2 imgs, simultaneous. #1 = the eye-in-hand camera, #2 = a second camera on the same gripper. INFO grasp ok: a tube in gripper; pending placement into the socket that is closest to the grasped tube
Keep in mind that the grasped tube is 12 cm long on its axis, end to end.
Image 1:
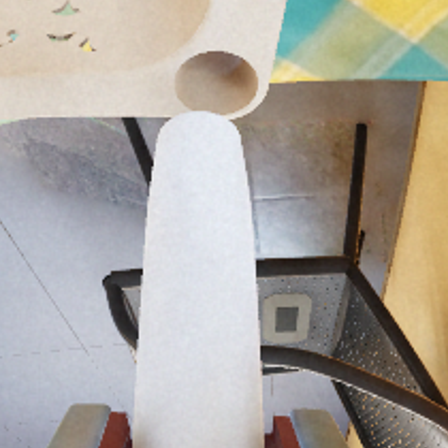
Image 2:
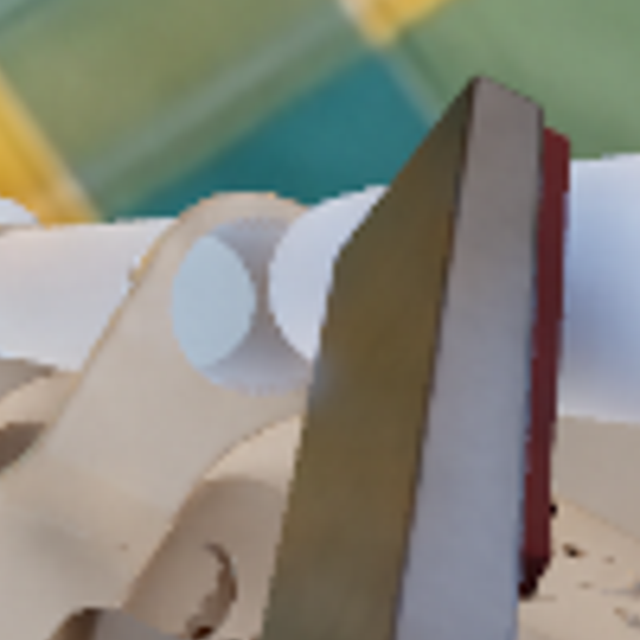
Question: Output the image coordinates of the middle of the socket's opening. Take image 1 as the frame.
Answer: (216, 84)
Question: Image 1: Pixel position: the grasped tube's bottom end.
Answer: (199, 141)
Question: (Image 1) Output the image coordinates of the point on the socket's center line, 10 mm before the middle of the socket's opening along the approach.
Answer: (217, 113)
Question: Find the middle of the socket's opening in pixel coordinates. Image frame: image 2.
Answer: (260, 306)
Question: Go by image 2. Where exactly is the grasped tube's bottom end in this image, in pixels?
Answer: (355, 284)
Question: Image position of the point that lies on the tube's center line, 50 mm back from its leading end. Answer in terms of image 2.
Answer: (555, 289)
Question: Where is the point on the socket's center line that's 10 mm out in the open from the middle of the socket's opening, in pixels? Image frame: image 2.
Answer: (289, 308)
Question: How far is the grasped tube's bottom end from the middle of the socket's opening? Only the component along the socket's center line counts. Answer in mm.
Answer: 13.6 mm
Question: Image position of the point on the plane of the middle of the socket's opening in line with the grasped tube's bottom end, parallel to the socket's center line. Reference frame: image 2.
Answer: (313, 283)
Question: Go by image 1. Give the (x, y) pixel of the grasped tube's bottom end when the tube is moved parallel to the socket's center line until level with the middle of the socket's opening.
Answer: (198, 99)
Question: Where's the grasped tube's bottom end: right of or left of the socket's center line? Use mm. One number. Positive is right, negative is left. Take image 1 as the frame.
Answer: -3.5
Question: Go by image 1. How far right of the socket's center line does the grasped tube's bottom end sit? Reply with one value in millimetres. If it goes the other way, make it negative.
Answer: -3.5
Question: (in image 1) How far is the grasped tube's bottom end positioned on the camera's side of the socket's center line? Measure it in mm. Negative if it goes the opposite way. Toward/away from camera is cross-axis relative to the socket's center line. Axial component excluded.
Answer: -3.8
